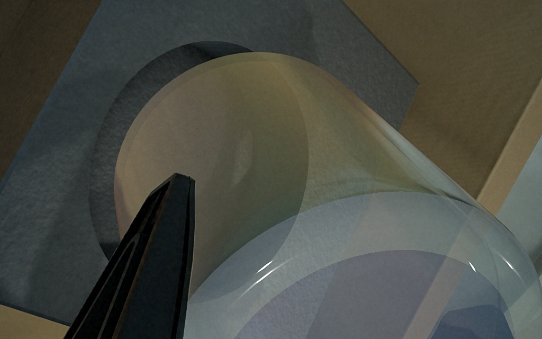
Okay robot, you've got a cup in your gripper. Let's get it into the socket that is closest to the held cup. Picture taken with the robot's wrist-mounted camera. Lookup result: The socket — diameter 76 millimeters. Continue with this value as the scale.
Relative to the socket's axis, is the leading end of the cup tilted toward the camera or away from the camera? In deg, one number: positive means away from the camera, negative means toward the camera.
20
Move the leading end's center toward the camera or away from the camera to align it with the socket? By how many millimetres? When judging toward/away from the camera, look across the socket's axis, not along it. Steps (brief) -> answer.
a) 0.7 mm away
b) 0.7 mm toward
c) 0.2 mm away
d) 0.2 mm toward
Leading end at (251, 185), socket at (212, 175)
Gap along the axis ≈ 18.4 mm
Pushed straight in, it lands at (211, 173)
Its miss has a component of 2.0 px toward the camera
Scale that way ≈ 2.79 px/mm
Offset = 2.0 / 2.79 = 0.7 mm
Answer: a
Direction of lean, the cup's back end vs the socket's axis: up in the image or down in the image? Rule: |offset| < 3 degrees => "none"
down
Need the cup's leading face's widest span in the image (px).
269 px
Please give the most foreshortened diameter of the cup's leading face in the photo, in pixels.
239 px
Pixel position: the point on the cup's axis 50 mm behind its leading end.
(308, 288)
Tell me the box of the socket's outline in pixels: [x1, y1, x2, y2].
[88, 40, 308, 303]
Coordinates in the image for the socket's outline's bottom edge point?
(174, 303)
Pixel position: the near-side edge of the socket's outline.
(95, 141)
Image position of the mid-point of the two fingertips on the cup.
(336, 263)
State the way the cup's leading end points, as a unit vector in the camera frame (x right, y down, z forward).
[-0.25, -0.38, 0.89]
